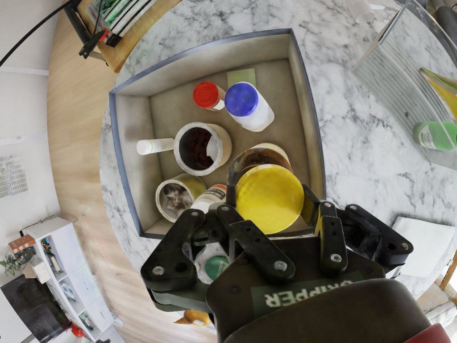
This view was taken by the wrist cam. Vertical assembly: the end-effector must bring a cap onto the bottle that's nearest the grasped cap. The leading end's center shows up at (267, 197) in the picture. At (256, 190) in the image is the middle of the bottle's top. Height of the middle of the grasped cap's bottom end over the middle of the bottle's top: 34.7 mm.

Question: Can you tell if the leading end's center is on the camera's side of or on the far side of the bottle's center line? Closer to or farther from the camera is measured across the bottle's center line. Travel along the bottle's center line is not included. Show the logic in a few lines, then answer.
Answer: Leading end at (267, 197), bottle at (256, 190)
Gap along the axis ≈ 34.7 mm
Pushed straight on, it lands at (269, 186)
Its miss has a component of 7.7 px towards the camera
Scale that way ≈ 0.95 px/mm
Offset = 7.7 / 0.95 = 8.1 mm
=> camera's side
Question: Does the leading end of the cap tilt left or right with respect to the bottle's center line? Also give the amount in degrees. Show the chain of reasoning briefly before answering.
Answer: Leading end at (267, 197)
10 mm back along its center line: (269, 201)
If it were straight, that would be at (266, 201)
The difference has a component of 3.0 px right
At about 1.25 px/mm, that's 3.0 / 1.25 = 2.4 mm
Its rear end leans asin(2.4 / 10) = 14° that way, so its leading end points left
=> 14° left
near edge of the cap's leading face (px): (277, 164)
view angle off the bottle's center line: 18°
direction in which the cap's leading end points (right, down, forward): [0.02, -0.24, 0.97]
